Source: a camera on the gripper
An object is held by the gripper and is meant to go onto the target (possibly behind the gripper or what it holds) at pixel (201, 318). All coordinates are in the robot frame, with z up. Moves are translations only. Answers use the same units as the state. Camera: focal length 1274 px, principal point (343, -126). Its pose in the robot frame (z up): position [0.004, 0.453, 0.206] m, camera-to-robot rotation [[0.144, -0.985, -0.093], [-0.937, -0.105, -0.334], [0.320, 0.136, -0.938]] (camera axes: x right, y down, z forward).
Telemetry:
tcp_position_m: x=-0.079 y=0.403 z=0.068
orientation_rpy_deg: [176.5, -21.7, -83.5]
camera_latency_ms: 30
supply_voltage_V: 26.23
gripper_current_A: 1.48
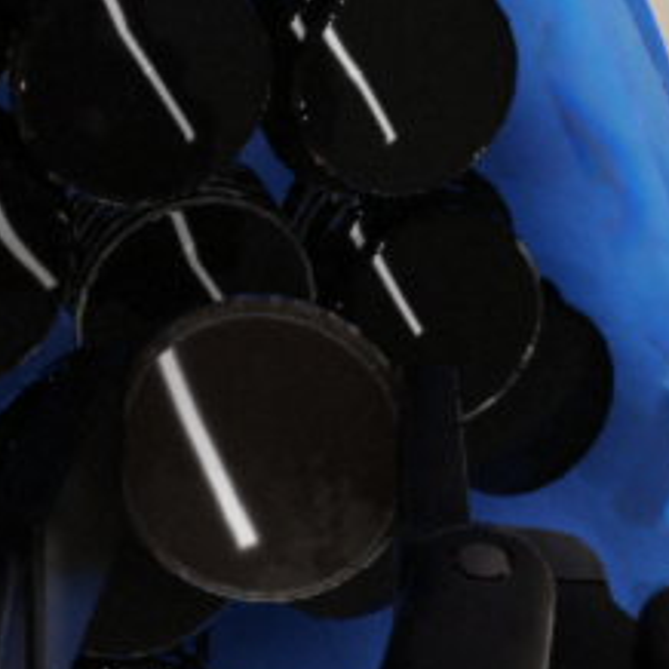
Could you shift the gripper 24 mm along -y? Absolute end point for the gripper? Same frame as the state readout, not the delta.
x=-0.079 y=0.379 z=0.068
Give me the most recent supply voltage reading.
26.23 V
